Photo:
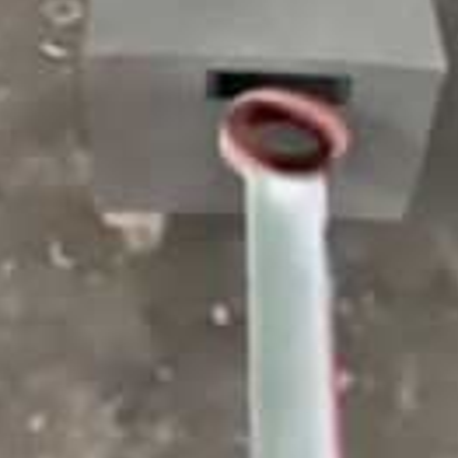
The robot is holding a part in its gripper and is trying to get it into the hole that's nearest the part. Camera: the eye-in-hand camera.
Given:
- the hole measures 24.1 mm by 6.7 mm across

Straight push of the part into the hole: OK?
No. Roll the part 4.7° counterclockwise, as seen from its back end. Then guide it straight in.

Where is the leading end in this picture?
x=281, y=99

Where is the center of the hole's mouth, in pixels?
x=279, y=87

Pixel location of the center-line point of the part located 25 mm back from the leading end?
x=286, y=185

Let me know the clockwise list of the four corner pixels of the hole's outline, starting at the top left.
x=218, y=72, x=343, y=78, x=338, y=103, x=216, y=97

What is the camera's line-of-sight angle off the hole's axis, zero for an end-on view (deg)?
39.1

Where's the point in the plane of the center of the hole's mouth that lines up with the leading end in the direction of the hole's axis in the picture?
x=280, y=88

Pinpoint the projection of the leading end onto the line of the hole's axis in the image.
x=280, y=98
